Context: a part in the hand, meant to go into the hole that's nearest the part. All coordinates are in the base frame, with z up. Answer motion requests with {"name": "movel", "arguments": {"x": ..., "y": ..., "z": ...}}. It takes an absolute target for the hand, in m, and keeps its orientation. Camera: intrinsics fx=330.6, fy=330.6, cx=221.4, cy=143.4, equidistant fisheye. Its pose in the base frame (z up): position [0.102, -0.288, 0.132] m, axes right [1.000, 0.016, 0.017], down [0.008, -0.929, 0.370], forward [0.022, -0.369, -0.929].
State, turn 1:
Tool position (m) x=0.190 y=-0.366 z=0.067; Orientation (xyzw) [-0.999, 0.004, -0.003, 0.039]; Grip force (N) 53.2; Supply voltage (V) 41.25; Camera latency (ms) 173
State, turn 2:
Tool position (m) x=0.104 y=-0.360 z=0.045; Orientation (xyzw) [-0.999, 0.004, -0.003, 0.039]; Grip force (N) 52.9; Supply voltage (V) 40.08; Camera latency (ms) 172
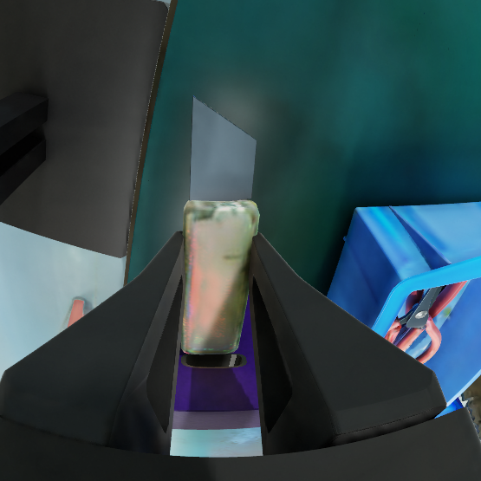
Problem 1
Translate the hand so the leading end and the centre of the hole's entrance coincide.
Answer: {"name": "movel", "arguments": {"x": 0.106, "y": -0.366, "z": 0.047}}
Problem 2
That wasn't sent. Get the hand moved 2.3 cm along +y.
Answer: {"name": "movel", "arguments": {"x": 0.104, "y": -0.337, "z": 0.045}}
